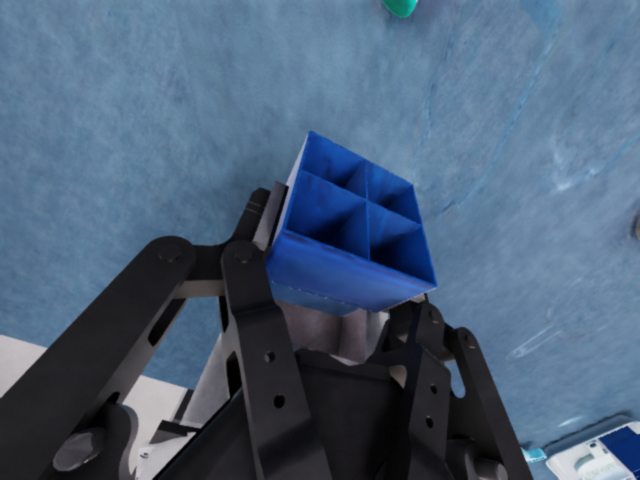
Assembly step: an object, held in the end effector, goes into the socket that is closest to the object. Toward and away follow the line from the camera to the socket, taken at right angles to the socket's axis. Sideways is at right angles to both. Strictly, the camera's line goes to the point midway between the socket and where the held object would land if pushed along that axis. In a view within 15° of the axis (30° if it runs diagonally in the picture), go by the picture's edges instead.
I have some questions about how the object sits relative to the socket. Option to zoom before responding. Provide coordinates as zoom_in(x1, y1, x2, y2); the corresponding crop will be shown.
zoom_in(120, 70, 460, 410)
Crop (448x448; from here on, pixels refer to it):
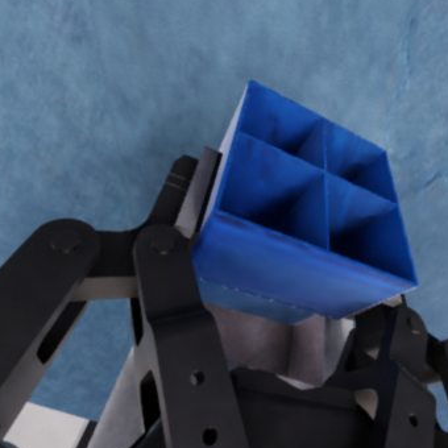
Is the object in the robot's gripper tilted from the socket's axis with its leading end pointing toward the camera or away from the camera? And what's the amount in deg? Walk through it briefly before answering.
Leading end at [253, 251]
50 mm back along its center line: [309, 189]
If it were straight, that would be at [307, 187]
The difference has a component of 0.3 px away from the camera
At about 1.76 px/mm, that's 0.3 / 1.76 = 0.2 mm
Its rear end leans asin(0.2 / 50) = 0° that way
Final answer: 0°
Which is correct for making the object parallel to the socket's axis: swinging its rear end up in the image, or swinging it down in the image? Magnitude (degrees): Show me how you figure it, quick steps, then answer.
Leading end at [253, 251]
50 mm back along its center line: [309, 189]
If it were straight, that would be at [307, 187]
The difference has a component of 2.2 px down in the image
At about 2.84 px/mm, that's 2.2 / 2.84 = 0.8 mm
Its rear end leans asin(0.8 / 50) = 1° that way, so its leading end points up in the image
Final answer: Up, 1°
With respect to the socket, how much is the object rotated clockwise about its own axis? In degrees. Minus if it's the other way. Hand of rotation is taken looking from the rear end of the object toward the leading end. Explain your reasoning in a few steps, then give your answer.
Across its leading end, its midline runs from [192, 231] to [306, 270]
Matched to the socket, that would run from [194, 227] to [306, 274]
So it's rolled about 4° counterclockwise
Final answer: -4
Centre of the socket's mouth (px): [266, 292]
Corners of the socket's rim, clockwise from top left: [220, 214], [327, 259], [322, 388], [174, 343]
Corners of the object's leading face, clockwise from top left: [207, 184], [307, 223], [305, 329], [172, 293]
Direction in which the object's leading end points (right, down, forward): [-0.43, 0.52, 0.74]
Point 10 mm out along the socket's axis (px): [276, 285]
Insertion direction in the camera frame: [-0.41, 0.52, 0.74]
